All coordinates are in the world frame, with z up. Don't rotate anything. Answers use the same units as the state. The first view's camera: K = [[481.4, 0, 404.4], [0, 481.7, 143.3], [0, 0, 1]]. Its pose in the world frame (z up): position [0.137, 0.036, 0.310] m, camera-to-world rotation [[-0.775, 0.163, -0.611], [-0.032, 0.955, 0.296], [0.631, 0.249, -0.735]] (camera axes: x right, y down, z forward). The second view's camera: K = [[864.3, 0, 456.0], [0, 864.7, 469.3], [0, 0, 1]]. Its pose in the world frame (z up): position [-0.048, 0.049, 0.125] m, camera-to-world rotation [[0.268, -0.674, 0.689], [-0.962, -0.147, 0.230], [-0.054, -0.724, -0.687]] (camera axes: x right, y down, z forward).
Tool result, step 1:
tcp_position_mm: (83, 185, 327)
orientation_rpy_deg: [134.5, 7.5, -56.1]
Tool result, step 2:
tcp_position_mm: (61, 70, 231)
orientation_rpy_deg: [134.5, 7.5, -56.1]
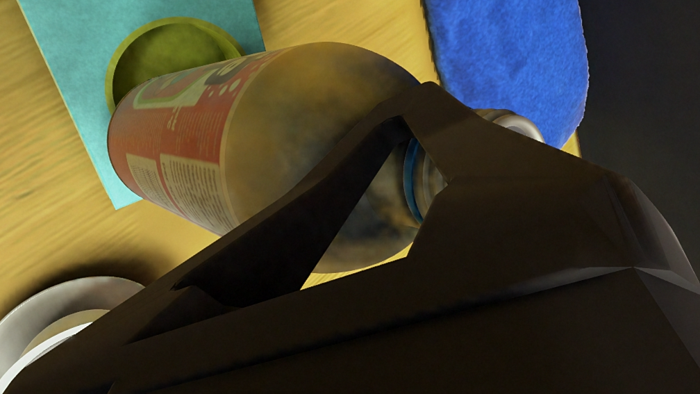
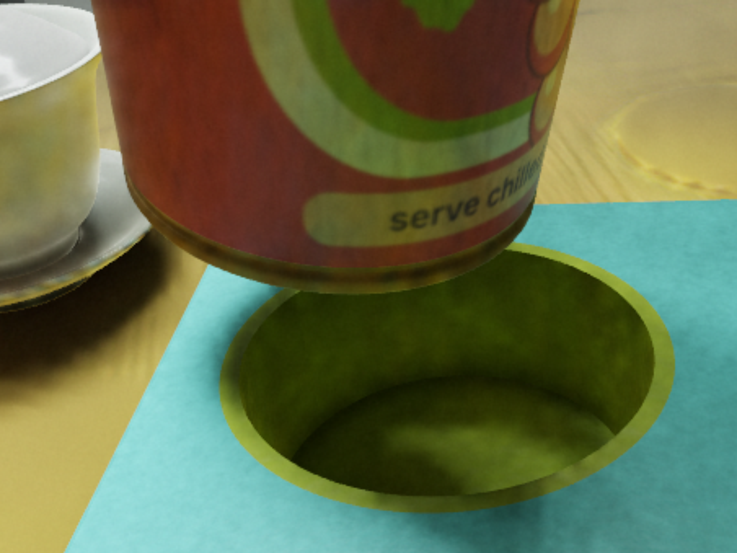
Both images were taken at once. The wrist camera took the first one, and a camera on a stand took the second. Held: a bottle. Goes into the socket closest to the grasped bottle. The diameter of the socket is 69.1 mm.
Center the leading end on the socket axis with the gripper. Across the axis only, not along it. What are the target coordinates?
(50, 50, 231)
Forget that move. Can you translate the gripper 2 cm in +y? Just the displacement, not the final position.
(0, 20, 0)
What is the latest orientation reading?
[134.5, 7.5, -56.1]
